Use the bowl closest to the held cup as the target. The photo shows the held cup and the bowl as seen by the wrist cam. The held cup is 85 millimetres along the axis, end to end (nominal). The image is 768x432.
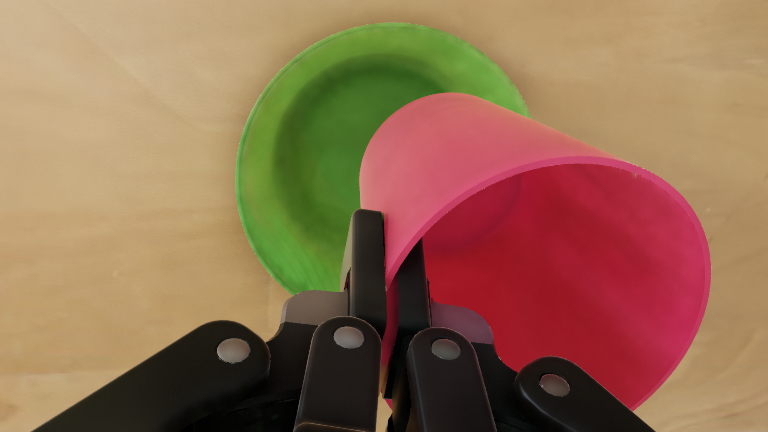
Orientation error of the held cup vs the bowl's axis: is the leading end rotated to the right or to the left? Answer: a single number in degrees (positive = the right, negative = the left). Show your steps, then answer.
Leading end at (443, 175)
50 mm back along its center line: (493, 246)
If it were straight, that would be at (482, 214)
The difference has a component of 13.3 px to the right
At about 3.74 px/mm, that's 13.3 / 3.74 = 3.6 mm
Its back end leans asin(3.6 / 50) = 4° that way, so its leading end points to the left
So: -4
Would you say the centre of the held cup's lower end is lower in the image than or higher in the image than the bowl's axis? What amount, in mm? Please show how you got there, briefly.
Leading end at (443, 175), bowl at (391, 183)
Gap along the axis ≈ 37.0 mm
Pushed straight in, it lands at (423, 156)
Its miss has a component of 26.3 px toward the top of the picture
Scale that way ≈ 2.54 px/mm
Offset = 26.3 / 2.54 = 10.4 mm
So: Higher, 10.4 mm
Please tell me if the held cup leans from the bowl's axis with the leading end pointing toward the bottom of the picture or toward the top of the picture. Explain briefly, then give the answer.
Leading end at (443, 175)
50 mm back along its center line: (493, 246)
If it were straight, that would be at (482, 214)
The difference has a component of 32.6 px toward the bottom of the picture
At about 3.68 px/mm, that's 32.6 / 3.68 = 8.9 mm
Its back end leans asin(8.9 / 50) = 10° that way, so its leading end points toward the top of the picture
So: Up
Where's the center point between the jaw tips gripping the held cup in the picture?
(379, 244)
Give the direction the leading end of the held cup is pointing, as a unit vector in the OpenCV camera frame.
[-0.18, -0.43, 0.89]
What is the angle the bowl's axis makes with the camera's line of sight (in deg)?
14 degrees
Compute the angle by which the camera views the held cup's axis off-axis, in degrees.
27 degrees
